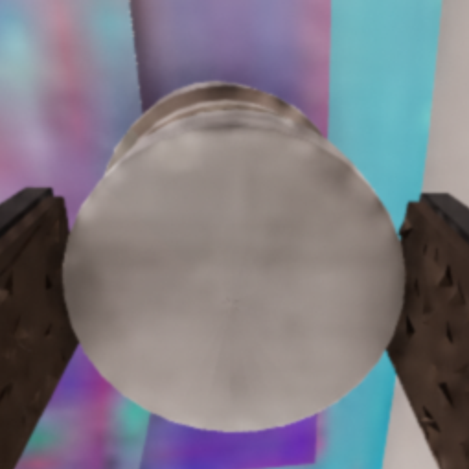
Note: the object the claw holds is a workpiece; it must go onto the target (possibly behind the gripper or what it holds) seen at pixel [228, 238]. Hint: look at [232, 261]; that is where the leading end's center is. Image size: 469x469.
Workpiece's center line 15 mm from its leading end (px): [231, 303]
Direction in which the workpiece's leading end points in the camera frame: [0.04, -0.47, 0.88]
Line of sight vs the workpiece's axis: 24 degrees
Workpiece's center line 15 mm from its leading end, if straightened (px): [241, 297]
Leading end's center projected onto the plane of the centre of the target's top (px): [230, 249]
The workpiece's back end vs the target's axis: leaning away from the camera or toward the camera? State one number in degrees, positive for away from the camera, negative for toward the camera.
3
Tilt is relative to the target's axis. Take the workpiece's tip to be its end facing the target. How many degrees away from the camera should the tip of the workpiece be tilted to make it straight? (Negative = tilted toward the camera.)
3°
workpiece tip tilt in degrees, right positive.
6
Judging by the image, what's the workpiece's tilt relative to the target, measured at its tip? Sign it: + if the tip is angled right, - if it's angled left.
6°
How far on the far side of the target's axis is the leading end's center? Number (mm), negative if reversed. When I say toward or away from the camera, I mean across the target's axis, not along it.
2
